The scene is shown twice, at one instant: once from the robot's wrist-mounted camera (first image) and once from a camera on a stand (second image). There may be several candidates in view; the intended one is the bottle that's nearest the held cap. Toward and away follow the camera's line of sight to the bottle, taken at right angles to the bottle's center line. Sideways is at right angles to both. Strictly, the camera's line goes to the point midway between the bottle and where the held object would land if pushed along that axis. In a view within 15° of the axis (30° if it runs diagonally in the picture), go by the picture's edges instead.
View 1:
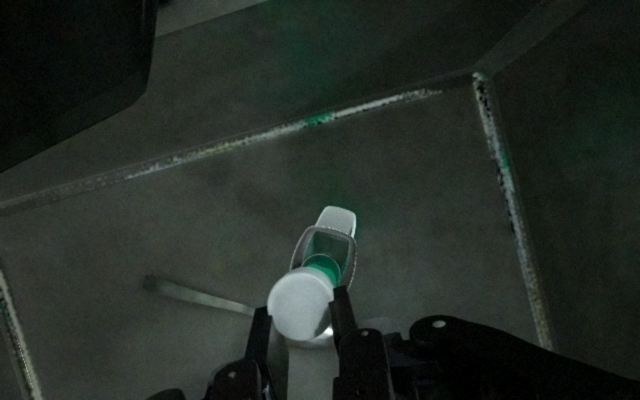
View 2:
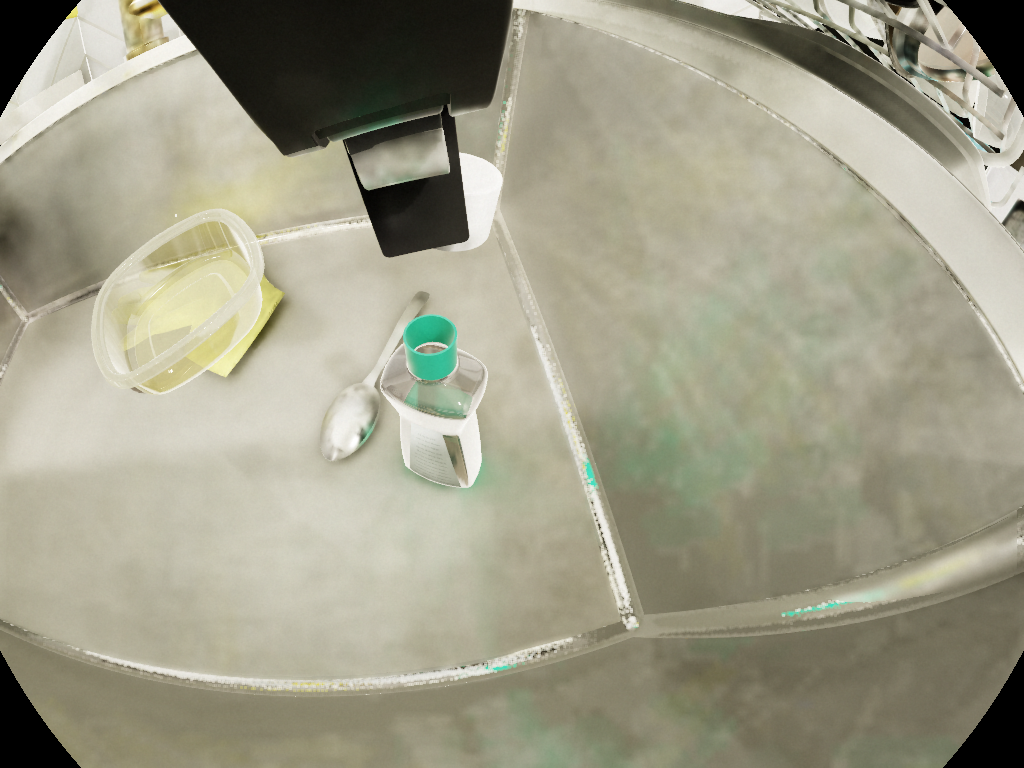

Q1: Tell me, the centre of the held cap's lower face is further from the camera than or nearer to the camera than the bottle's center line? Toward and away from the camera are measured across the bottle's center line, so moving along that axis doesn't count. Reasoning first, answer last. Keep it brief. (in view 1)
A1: View 1: leading end at (306, 297), bottle at (317, 282)
View 2: leading end at (448, 225), bottle at (429, 334)
Let g be the gap along the axis, d the offset away from view 1's camera, and s the offset to the right in view 1
s ≈ -2.0 mm
In view 1 it looks 6.8 mm out along the axis: 0.28 g + 0.96 d + 0.01 s = 6.8
In view 2 it looks 30.0 mm out along the axis: 0.66 g + 0.42 d - 0.63 s = 30.0
Solving: g = 47.9 mm, d = -6.9 mm
Answer: nearer

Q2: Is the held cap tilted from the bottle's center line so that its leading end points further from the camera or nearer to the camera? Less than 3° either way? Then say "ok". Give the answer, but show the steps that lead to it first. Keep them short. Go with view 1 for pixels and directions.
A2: If it were straight, the held cap would be seen about 19° from end-on
It's seen about 11° from end-on
Its tail end leans 19 - 11 = 8° nearer to the camera, so its leading end points further from the camera
Answer: further
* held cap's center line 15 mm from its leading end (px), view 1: (301, 305)
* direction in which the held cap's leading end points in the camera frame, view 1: [0.08, 0.04, 1.00]
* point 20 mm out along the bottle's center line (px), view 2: (427, 294)
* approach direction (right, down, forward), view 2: [-0.11, 0.55, 0.83]
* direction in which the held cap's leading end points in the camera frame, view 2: [-0.24, 0.53, 0.82]
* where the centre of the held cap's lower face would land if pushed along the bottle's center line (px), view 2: (449, 337)
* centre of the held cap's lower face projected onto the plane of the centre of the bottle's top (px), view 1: (318, 267)

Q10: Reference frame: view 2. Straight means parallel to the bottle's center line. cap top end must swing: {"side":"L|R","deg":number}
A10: {"side":"L","deg":7}

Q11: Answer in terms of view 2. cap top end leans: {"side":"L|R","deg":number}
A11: {"side":"R","deg":7}
